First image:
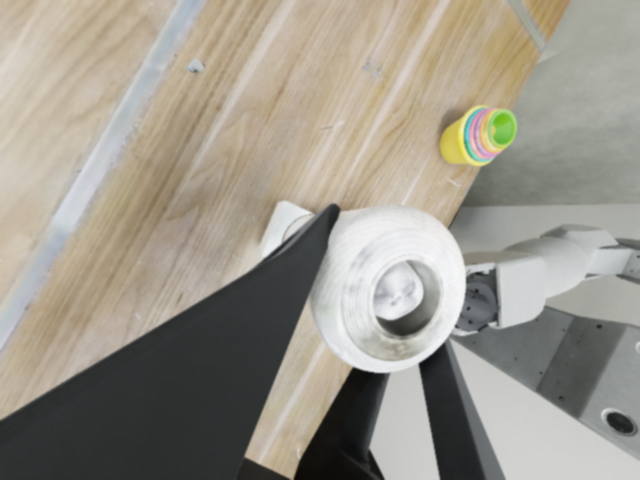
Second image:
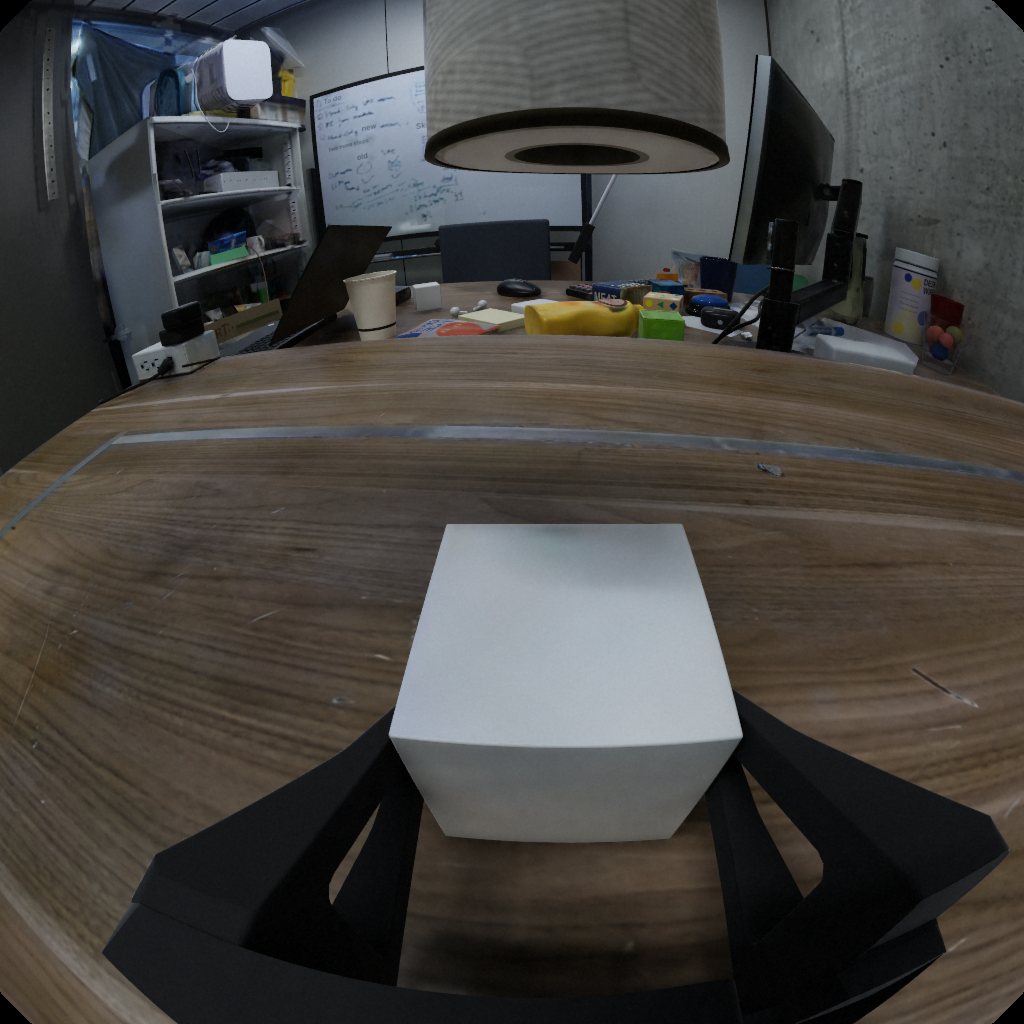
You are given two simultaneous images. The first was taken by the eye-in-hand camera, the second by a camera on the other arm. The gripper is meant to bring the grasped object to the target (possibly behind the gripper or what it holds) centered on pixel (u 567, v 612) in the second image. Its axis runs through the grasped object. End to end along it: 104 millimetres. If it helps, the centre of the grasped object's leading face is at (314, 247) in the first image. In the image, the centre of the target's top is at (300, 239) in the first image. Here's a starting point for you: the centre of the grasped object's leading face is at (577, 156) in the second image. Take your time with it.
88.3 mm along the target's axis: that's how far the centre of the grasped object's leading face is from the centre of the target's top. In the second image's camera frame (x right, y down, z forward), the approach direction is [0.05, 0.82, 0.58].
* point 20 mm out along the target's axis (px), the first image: (304, 241)
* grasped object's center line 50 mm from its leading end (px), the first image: (337, 259)
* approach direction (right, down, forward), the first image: [-0.31, -0.13, 0.94]
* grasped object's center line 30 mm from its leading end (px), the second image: (570, 1)
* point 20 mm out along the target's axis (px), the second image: (569, 541)
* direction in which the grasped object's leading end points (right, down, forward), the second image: [0.03, 0.85, 0.53]
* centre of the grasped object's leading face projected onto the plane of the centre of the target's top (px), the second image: (575, 577)
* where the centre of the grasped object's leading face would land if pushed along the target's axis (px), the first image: (292, 234)

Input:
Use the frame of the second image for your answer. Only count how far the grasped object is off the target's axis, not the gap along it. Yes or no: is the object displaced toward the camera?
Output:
No

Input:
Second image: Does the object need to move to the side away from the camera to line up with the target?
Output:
No

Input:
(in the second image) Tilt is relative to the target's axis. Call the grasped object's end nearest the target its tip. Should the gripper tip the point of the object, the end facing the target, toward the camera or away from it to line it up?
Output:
Away from it

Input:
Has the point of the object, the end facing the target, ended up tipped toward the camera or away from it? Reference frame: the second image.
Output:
Toward the camera
